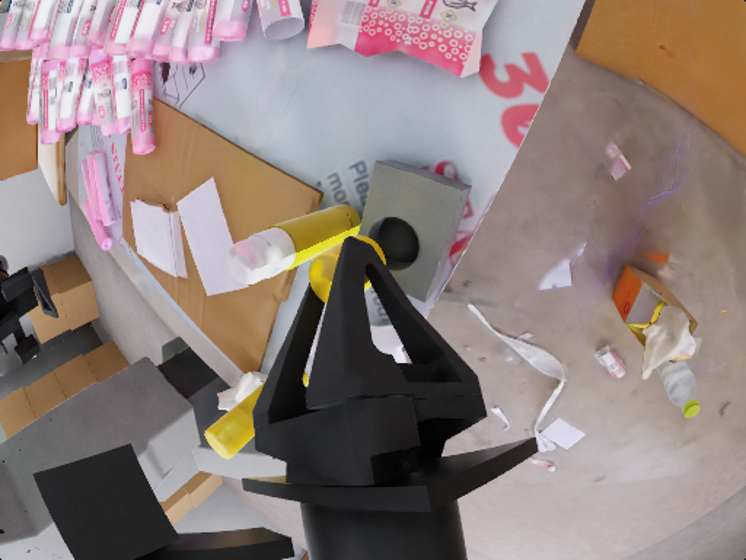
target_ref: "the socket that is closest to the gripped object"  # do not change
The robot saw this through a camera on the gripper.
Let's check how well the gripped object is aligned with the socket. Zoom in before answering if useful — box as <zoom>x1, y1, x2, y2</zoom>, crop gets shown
<zoom>290, 150, 460, 320</zoom>
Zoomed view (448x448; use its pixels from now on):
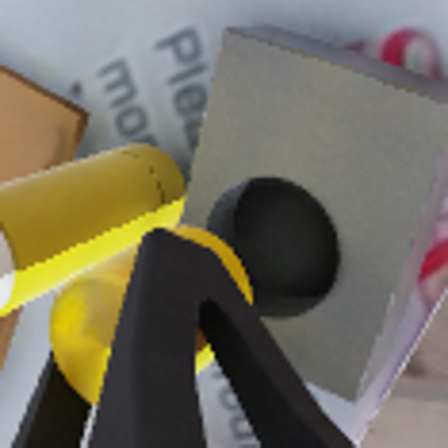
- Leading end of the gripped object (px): x=190, y=291
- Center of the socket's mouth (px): x=270, y=249
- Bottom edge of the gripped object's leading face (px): x=192, y=352
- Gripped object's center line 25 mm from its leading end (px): x=119, y=338
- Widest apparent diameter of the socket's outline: 147 px
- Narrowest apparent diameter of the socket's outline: 129 px
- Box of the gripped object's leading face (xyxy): [134, 226, 251, 353]
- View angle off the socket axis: 28°
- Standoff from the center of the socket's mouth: 25.1 mm
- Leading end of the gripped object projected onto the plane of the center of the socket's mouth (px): x=245, y=256
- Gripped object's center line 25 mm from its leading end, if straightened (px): x=120, y=335

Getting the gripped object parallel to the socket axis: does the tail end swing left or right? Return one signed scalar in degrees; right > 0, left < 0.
1

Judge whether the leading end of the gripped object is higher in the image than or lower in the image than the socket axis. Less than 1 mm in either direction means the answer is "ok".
Lower

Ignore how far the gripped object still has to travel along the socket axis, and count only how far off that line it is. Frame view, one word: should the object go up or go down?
up
